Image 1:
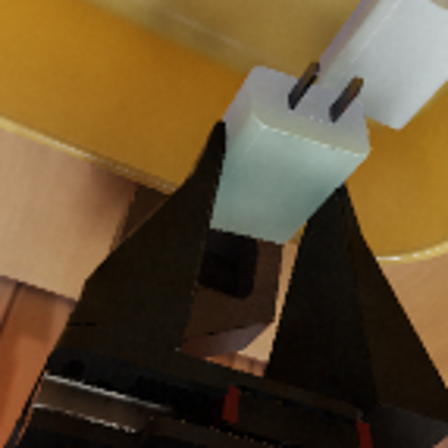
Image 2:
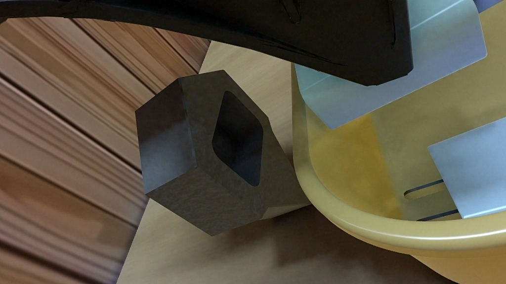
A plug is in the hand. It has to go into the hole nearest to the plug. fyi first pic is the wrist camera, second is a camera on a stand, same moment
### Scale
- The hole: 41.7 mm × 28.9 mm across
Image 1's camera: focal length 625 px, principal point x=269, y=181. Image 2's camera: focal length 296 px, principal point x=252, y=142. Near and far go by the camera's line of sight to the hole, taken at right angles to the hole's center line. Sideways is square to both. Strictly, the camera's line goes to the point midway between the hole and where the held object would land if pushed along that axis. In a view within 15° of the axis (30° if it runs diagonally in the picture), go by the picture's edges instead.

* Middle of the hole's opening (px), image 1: x=205, y=251
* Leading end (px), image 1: x=240, y=205
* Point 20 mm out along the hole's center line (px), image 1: x=226, y=223
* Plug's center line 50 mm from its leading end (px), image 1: x=316, y=105
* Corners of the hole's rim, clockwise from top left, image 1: x=161, y=201, x=260, y=239, x=251, y=303, x=142, y=264
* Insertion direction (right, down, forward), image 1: [-0.44, 0.56, 0.70]
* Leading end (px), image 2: x=310, y=83
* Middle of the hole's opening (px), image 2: x=241, y=135
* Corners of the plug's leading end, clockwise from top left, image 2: x=288, y=34, x=318, y=71, x=334, y=135, x=300, y=98
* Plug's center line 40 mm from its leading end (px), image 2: x=424, y=16
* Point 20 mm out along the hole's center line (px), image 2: x=279, y=114
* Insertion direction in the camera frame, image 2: [-0.78, 0.41, 0.47]
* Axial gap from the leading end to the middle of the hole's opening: 3.7 cm
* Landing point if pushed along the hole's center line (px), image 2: x=235, y=126
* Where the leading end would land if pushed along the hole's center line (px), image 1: x=198, y=260

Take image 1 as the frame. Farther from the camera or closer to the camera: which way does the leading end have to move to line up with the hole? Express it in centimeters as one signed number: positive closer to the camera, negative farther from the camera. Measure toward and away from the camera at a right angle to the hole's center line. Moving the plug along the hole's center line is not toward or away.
-0.5

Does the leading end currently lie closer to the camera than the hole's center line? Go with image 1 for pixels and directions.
Yes

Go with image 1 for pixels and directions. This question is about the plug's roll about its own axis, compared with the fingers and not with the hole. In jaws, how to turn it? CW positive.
+8°

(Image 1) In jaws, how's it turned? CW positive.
-8°

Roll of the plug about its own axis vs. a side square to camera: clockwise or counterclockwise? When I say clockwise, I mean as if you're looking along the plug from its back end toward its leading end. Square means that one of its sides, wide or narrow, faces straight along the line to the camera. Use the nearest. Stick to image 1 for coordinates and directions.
Counterclockwise

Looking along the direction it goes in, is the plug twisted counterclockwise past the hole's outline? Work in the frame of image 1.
Yes.

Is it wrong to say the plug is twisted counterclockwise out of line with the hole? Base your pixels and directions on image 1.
No

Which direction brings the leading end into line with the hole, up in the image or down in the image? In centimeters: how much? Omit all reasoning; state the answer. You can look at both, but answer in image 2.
Down, 0.5 cm
